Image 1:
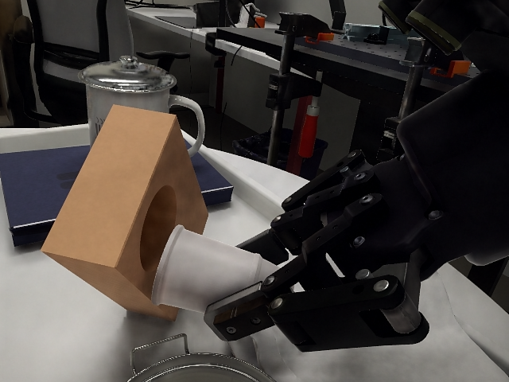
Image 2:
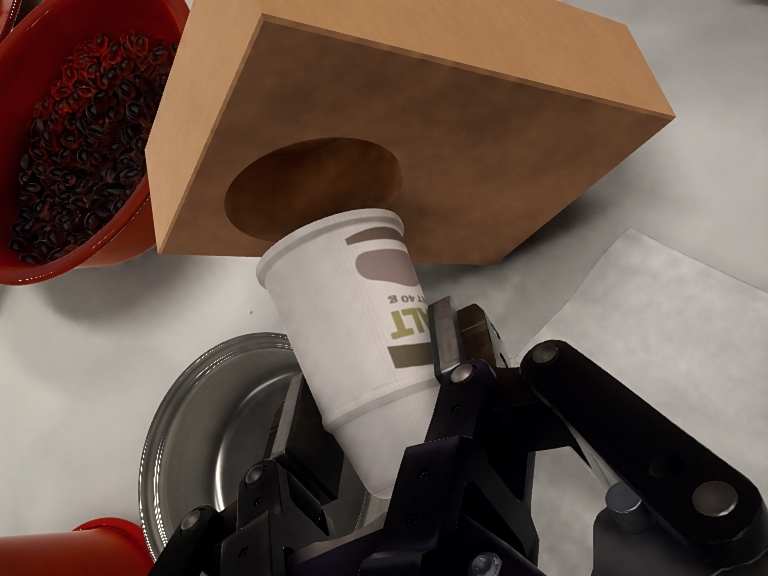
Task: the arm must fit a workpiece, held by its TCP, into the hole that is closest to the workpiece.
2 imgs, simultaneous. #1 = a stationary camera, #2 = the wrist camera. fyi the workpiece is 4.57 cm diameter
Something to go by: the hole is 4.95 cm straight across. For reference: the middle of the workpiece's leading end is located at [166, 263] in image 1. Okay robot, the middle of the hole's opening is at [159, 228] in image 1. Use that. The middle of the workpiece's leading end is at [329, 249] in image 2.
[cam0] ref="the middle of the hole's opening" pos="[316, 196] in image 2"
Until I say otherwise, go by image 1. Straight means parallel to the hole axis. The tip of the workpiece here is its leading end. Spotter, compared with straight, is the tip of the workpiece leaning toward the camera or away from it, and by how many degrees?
Toward the camera, 9°

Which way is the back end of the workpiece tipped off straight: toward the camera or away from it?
The back end is tipped away from the camera.

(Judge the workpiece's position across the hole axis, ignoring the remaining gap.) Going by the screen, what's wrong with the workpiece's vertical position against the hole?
It's low

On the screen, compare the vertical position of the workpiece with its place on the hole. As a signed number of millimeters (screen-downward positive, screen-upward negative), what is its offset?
+18.3 mm

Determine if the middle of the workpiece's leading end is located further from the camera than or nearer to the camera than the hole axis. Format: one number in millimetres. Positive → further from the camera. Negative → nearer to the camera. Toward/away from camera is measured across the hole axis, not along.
5.0

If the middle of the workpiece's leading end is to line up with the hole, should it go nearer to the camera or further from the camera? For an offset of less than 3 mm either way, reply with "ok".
nearer

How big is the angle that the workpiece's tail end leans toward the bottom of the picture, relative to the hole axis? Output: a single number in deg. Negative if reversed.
4

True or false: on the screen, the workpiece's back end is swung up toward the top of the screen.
False

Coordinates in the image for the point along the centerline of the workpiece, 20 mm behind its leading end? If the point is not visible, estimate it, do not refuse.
[200, 273]

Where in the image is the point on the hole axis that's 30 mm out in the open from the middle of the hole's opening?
[211, 239]

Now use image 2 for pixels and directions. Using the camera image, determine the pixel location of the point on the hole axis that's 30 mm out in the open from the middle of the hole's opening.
[339, 293]

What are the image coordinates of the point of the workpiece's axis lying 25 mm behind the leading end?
[359, 324]

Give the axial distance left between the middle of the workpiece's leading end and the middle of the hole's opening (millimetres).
7.0

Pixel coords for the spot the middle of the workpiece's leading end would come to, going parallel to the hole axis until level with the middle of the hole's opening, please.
[324, 229]

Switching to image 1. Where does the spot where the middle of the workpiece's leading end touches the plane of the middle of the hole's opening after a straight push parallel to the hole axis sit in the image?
[154, 261]

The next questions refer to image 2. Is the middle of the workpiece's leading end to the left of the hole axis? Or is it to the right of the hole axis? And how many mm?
0.1 mm right

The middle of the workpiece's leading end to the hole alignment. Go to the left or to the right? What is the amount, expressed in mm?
0.1 mm left

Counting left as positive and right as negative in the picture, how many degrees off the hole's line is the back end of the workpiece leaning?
-7°
